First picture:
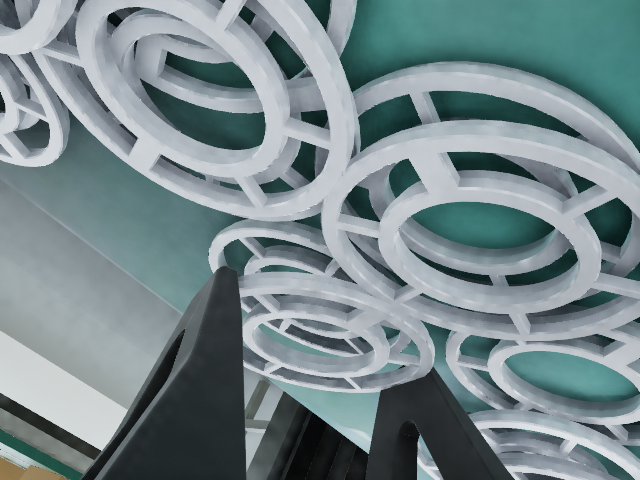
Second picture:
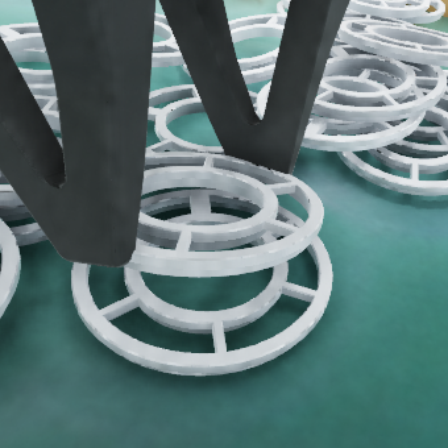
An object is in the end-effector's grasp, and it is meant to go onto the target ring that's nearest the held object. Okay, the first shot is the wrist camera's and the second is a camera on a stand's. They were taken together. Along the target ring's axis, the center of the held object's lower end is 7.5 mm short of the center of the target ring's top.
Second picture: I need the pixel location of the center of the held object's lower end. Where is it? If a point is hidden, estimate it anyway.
(196, 213)
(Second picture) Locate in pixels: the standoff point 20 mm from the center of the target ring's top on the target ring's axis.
(212, 182)
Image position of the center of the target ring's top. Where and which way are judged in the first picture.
(306, 301)
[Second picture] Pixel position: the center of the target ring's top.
(208, 260)
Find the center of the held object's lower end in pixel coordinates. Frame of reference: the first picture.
(317, 330)
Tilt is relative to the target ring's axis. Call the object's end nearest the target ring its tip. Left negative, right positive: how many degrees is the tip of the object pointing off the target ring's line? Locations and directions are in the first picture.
-12°
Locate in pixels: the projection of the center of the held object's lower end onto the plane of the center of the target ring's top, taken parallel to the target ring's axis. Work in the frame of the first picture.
(329, 302)
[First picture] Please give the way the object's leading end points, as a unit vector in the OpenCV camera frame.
[0.17, -0.82, 0.55]
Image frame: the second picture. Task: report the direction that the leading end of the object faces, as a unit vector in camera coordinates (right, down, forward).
[-0.14, 0.92, 0.36]
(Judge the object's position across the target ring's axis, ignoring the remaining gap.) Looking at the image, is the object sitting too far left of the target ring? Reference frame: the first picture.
No
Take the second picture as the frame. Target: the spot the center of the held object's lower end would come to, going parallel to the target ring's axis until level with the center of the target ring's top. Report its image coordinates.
(196, 241)
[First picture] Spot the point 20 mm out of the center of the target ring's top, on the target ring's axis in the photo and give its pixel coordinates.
(270, 374)
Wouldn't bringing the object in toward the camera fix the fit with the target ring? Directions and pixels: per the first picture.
No
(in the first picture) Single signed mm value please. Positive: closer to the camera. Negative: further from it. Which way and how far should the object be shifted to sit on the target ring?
-4
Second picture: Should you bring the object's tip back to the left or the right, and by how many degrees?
The right, 2°
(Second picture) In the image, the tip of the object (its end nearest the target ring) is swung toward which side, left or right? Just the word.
left
